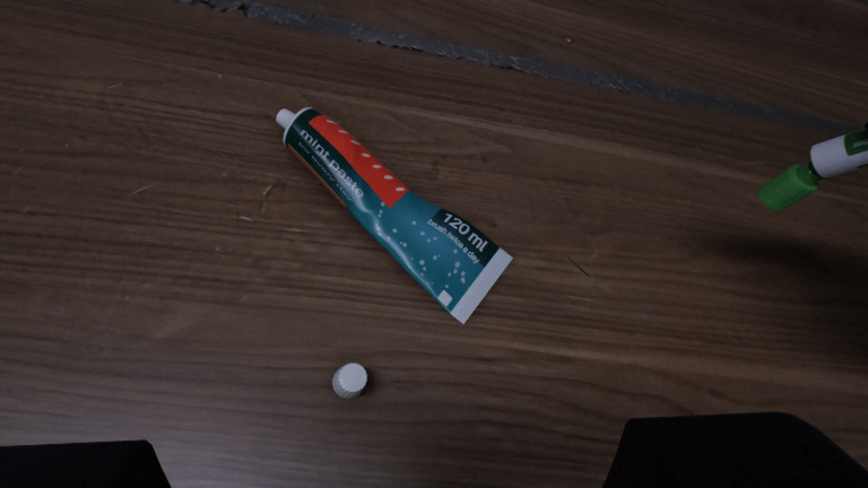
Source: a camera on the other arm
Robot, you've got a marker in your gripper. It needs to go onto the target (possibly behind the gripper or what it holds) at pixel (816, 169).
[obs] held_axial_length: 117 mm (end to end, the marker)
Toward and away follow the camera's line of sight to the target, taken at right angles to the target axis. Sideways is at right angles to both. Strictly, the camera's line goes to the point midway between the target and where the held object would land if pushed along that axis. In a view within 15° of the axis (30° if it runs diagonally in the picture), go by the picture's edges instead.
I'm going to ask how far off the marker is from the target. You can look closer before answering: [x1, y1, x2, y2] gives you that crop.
[748, 100, 868, 220]
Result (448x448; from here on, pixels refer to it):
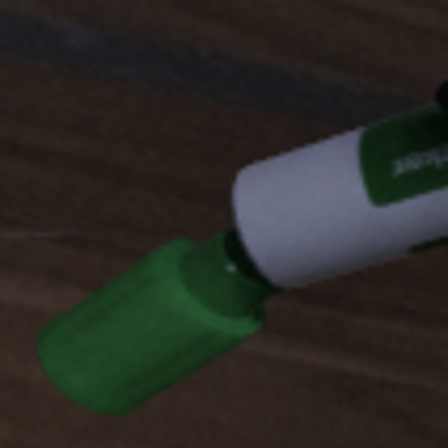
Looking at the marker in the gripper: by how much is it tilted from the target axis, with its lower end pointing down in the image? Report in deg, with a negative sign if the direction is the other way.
-20
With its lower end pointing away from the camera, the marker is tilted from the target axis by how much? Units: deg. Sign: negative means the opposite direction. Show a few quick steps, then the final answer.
If it were straight, the marker would be seen about 62° from end-on
It's seen about 70° from end-on
Its upper end leans 70 - 62 = 8° away from the camera, so its lower end points towards the camera
=> -8
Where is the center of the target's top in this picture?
[255, 258]
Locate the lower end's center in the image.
[265, 228]
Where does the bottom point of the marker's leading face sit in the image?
[291, 287]
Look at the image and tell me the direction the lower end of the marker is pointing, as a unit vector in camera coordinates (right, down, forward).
[-0.46, 0.21, 0.86]
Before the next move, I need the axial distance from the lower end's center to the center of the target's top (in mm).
4.3
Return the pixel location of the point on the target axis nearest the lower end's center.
[284, 238]
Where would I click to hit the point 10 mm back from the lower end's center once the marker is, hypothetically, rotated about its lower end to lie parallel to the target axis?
[336, 180]
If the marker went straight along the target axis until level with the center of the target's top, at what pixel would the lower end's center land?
[236, 248]
